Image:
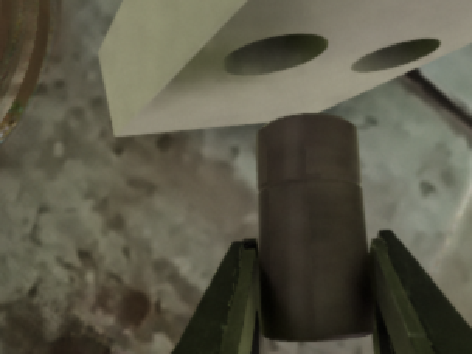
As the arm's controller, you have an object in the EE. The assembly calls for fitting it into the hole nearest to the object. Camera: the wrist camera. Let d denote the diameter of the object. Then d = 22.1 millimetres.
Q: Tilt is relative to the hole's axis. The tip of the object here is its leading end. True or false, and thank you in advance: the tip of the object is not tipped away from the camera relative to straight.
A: False
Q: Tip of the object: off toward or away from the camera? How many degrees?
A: Away, 13°
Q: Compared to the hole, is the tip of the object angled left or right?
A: Right.
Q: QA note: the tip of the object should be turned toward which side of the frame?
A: Left
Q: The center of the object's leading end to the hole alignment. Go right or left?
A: left
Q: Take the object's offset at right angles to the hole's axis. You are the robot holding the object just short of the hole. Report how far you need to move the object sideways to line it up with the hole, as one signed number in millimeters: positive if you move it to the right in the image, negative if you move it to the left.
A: -3.3 mm
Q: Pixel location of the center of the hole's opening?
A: (274, 56)
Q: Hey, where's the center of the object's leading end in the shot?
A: (306, 131)
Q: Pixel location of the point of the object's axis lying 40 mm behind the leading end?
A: (317, 322)
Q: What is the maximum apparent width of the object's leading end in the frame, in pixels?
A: 102 px
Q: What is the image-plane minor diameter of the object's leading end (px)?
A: 36 px
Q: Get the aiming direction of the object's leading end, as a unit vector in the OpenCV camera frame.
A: [-0.04, -0.97, 0.25]
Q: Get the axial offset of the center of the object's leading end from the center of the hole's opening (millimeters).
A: 17.7 mm
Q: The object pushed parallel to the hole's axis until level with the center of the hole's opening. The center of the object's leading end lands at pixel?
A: (289, 53)
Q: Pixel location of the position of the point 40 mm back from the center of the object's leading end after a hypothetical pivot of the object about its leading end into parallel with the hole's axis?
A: (345, 311)
